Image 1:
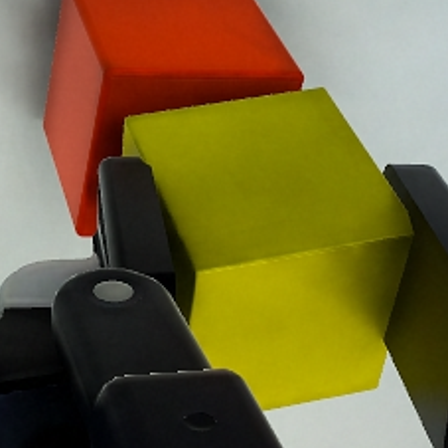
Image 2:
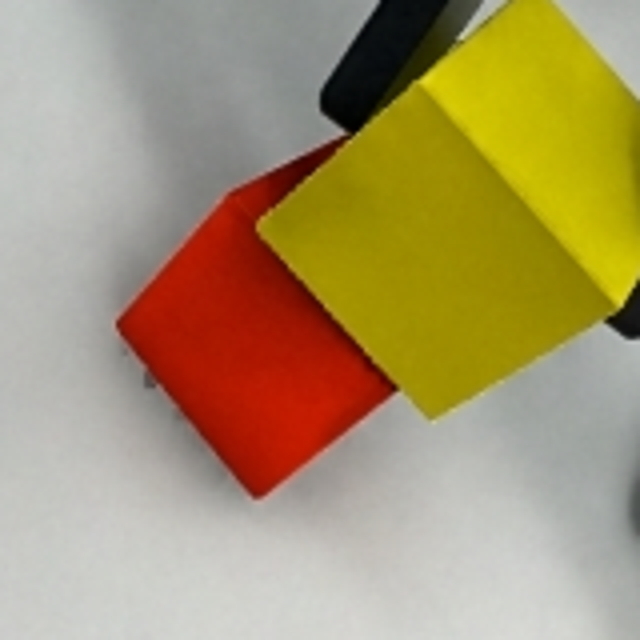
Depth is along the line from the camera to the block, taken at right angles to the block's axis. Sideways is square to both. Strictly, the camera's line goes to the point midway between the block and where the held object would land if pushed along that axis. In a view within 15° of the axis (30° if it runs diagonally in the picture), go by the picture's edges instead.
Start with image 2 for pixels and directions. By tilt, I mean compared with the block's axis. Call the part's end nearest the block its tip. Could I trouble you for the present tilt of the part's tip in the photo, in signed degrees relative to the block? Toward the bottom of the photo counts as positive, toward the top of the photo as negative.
-3°
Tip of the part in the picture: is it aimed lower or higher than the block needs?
higher
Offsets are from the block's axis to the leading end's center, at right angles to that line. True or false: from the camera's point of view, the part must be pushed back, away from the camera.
True
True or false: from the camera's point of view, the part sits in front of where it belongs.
True
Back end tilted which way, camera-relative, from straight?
Toward the camera.
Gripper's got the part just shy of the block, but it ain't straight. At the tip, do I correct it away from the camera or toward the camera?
Toward
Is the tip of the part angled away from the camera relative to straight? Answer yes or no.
yes
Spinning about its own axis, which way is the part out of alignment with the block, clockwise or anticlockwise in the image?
It's out anticlockwise.
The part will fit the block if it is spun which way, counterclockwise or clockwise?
clockwise
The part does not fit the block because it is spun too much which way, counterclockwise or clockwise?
counterclockwise
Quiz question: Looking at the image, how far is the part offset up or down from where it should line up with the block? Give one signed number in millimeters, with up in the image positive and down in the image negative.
-3 mm
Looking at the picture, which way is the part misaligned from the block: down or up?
Down
